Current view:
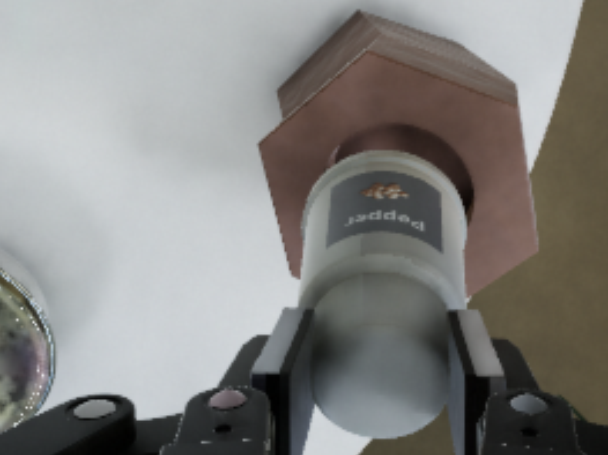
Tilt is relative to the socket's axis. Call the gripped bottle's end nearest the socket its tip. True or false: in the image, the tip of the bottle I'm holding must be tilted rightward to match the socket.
True
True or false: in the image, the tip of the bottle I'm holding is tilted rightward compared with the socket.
False
